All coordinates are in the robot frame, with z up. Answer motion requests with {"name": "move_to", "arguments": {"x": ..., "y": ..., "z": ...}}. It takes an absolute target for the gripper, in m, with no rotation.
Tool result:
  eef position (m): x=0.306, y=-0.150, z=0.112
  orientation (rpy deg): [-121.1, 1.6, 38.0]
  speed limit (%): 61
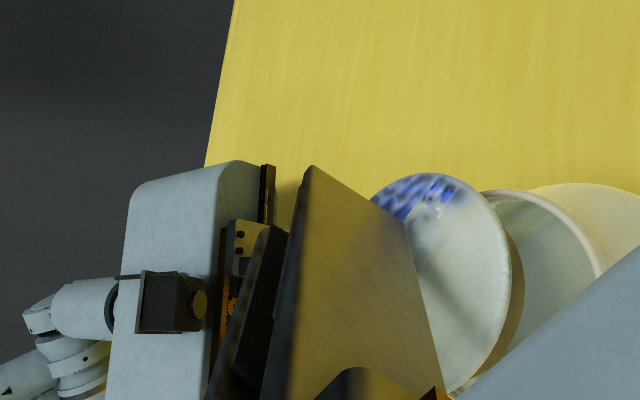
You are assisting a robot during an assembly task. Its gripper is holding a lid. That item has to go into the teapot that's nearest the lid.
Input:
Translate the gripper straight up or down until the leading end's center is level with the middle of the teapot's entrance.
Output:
{"name": "move_to", "arguments": {"x": 0.306, "y": -0.150, "z": 0.109}}
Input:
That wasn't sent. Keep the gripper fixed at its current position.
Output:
{"name": "move_to", "arguments": {"x": 0.306, "y": -0.150, "z": 0.112}}
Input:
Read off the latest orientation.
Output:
[-121.1, 1.6, 38.0]
